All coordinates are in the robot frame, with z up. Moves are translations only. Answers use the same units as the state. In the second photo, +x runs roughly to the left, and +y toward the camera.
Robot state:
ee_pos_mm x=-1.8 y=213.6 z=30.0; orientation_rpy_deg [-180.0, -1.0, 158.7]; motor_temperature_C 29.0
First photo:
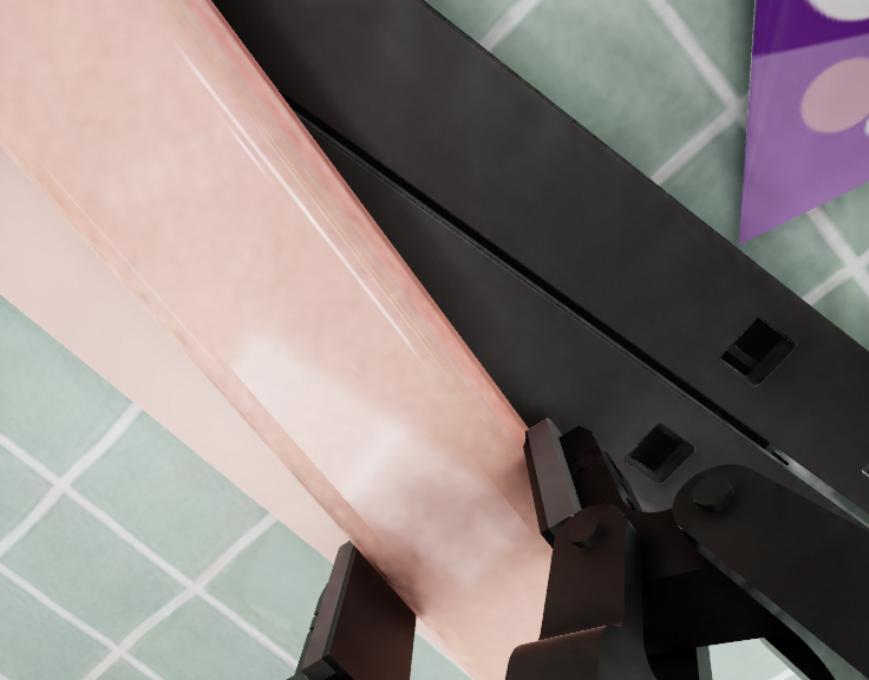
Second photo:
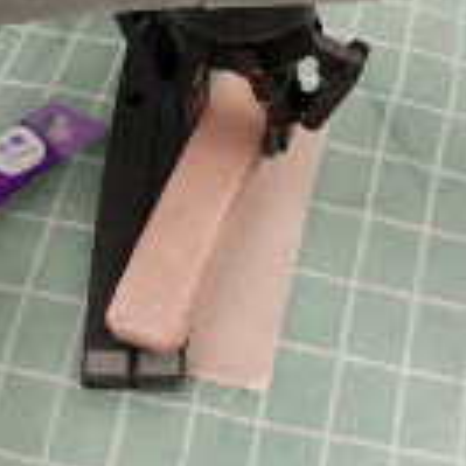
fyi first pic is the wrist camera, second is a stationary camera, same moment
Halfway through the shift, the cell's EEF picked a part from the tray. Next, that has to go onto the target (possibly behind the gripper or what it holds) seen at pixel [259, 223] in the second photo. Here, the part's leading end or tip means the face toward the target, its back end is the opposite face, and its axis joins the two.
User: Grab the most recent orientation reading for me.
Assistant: [-180.0, -1.0, 158.7]

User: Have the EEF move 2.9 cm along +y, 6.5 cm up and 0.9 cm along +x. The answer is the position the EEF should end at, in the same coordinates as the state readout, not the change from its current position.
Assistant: x=7.2 y=242.6 z=95.0
